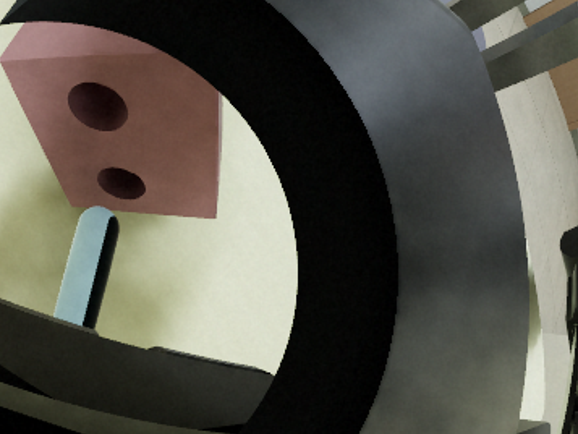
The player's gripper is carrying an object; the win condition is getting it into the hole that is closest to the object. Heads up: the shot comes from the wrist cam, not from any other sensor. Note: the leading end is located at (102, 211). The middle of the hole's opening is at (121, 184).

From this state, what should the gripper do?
Swing the object's rear end 9 degrees away from the camera, pivoting on its leading end. Move the object 3 mm right and 7 mm toward the camera. Then push it straight in.
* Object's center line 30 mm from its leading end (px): (80, 291)
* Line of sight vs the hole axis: 57 degrees
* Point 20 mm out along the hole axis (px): (106, 238)
